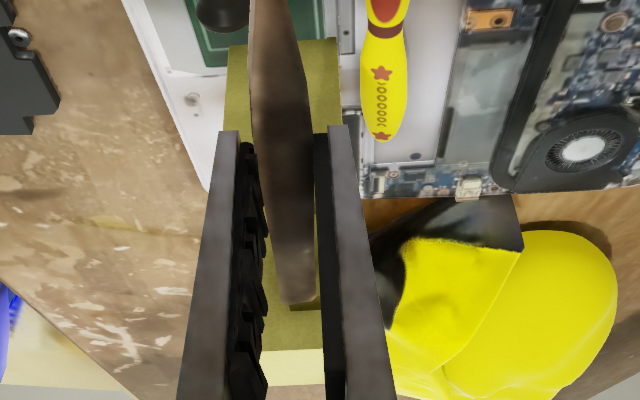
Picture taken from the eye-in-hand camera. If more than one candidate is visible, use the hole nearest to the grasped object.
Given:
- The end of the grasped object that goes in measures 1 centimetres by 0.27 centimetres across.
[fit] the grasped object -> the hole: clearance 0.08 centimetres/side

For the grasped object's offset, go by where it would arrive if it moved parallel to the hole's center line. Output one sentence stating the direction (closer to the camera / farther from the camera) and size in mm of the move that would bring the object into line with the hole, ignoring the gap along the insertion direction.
Move it 1 mm closer to the camera.
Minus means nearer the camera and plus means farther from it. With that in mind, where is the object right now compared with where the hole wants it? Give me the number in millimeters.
+1 mm
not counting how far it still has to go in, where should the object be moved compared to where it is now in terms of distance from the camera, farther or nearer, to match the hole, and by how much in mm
nearer, 1 mm
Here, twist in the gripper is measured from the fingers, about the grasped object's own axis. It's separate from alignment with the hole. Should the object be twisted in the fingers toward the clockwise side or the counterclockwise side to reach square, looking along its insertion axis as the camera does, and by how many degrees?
the clockwise side, 8 degrees
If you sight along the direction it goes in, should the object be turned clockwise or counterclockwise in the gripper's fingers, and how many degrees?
Clockwise, 8 degrees
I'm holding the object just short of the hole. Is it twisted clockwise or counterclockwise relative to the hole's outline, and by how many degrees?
Counterclockwise, 9 degrees.
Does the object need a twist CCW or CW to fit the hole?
It needs a 9° twist CW.
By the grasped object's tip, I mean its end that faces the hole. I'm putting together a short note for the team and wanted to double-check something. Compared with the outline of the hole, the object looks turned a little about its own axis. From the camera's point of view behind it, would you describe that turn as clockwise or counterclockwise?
Counterclockwise
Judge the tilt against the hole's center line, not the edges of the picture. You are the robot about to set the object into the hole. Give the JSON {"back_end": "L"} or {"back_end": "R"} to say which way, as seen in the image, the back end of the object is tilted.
{"back_end": "R"}
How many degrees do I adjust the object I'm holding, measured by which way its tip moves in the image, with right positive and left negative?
4°
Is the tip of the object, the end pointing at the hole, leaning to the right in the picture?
No
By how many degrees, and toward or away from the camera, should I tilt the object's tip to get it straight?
6 degrees, away from the camera.
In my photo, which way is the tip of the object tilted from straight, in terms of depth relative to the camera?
Toward the camera
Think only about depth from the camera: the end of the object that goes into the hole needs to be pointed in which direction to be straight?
Away from the camera
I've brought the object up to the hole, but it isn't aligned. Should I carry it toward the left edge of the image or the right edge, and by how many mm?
The right edge, 2 mm
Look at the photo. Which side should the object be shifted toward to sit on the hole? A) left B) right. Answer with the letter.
B
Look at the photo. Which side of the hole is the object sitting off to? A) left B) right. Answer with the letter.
A
